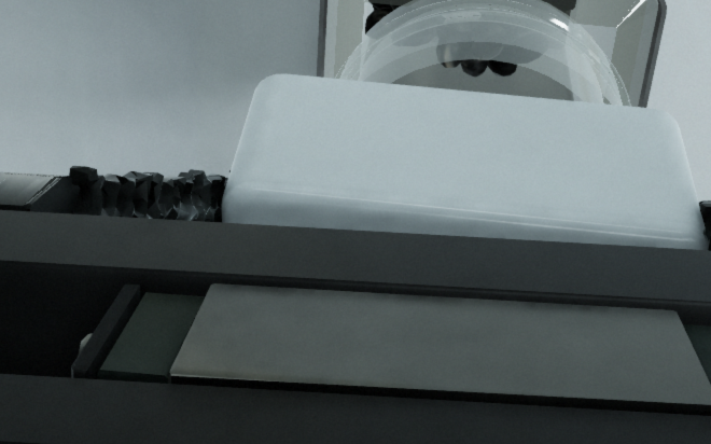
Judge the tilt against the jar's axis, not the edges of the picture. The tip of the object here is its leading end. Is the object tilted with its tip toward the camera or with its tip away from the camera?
It's tilted 9° with its tip toward the camera.
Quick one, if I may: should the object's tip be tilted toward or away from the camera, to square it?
Away
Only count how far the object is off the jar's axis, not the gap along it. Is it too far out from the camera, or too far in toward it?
Too far out from the camera, 3 mm.
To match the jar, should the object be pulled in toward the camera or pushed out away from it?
Pulled in
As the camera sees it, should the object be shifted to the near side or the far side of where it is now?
the near side
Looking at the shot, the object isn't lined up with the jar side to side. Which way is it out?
Left
